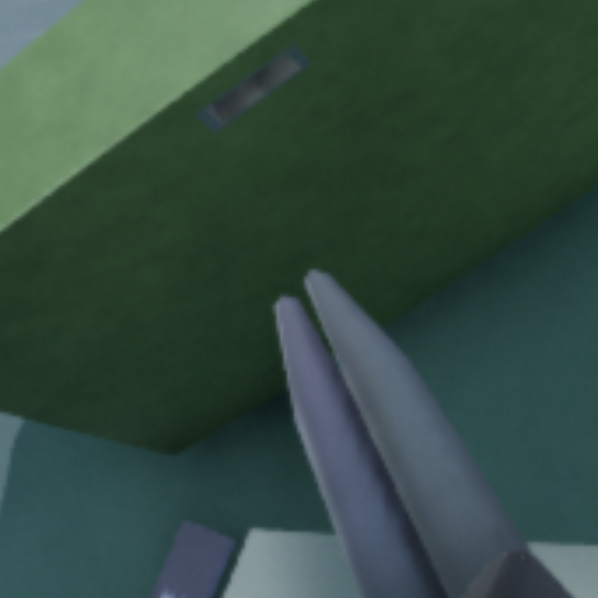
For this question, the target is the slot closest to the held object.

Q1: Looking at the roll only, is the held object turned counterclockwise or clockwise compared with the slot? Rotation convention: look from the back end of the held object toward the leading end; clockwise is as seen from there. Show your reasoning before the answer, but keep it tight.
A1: Across its leading end, its midline runs from (277, 301) to (315, 262)
Matched to the slot, that would run from (270, 299) to (322, 264)
So it's rolled about 23° counterclockwise
=> Counterclockwise

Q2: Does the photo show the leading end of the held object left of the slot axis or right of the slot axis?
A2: Left

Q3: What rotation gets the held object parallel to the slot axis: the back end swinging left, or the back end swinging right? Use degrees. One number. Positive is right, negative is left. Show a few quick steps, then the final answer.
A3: Leading end at (296, 282)
30 mm back along its center line: (412, 518)
If it were straight, that would be at (415, 519)
The difference has a component of 1.8 px left
At about 10.05 px/mm, that's 1.8 / 10.05 = 0.2 mm
Its back end leans asin(0.2 / 30) = 0° that way
=> 0

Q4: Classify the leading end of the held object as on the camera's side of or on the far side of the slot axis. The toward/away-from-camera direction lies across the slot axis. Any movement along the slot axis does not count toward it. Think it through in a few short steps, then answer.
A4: Leading end at (296, 282), slot at (253, 89)
Gap along the axis ≈ 24.7 mm
Pushed straight in, it lands at (216, 124)
Its miss has a component of 14.1 px away from the camera
Scale that way ≈ 4.89 px/mm
Offset = 14.1 / 4.89 = 2.9 mm
=> Far side

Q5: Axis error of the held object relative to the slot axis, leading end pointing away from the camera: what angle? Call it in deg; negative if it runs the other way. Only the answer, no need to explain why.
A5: +2
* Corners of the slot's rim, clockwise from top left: (205, 110), (285, 52), (301, 68), (222, 124)
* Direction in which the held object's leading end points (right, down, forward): [-0.36, -0.75, 0.56]
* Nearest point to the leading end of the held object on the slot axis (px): (339, 246)
